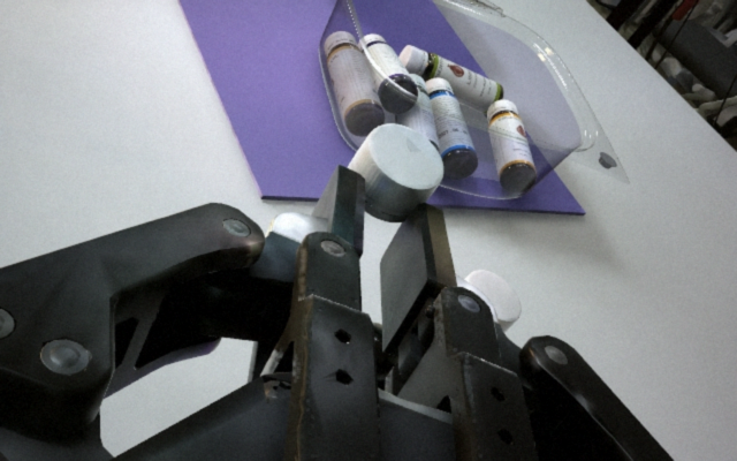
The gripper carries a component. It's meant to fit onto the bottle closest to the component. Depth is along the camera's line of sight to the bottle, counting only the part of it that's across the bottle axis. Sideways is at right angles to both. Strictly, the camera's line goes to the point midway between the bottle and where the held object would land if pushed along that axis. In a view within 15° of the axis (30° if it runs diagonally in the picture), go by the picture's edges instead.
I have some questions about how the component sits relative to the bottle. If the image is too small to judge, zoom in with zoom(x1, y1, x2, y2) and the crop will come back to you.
zoom(80, 40, 470, 430)
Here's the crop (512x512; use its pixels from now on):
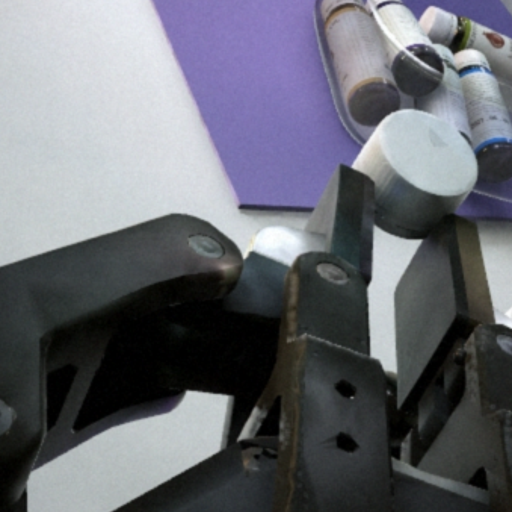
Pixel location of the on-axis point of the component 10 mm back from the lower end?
[420, 163]
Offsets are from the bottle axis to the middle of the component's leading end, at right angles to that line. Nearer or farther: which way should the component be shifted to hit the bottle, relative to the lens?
Nearer
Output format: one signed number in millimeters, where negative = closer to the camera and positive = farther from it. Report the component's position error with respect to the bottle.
5
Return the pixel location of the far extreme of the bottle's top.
[408, 380]
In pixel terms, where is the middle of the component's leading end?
[398, 195]
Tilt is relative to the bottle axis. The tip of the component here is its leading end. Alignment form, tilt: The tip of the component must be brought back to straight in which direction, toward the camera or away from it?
The tip must be brought back 9° toward the camera.
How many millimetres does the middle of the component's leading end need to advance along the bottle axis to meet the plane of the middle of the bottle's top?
39 mm
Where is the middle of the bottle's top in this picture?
[394, 401]
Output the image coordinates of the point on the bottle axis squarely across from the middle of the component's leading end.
[492, 288]
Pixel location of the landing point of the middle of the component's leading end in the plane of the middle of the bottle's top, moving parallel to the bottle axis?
[312, 315]
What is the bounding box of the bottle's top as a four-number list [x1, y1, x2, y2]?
[361, 370, 426, 433]
